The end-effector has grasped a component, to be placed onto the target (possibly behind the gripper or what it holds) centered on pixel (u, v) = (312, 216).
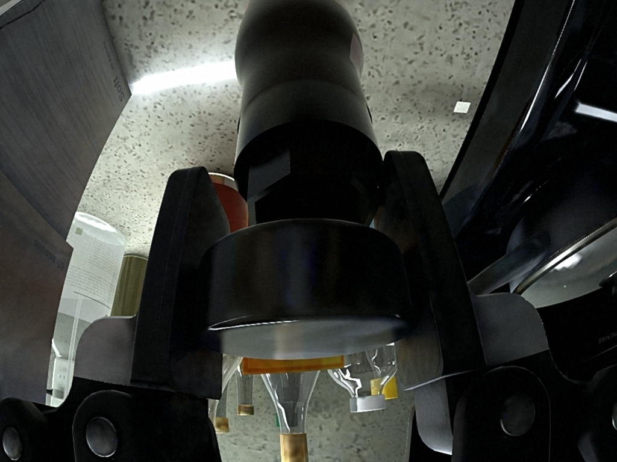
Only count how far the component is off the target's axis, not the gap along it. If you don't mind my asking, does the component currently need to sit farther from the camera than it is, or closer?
farther
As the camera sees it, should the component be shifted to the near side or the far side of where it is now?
the far side
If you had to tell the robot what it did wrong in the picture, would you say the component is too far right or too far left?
I'd say it's too far left.
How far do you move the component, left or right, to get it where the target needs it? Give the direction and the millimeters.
2.6 mm right
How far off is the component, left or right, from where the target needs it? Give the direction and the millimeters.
2.6 mm left
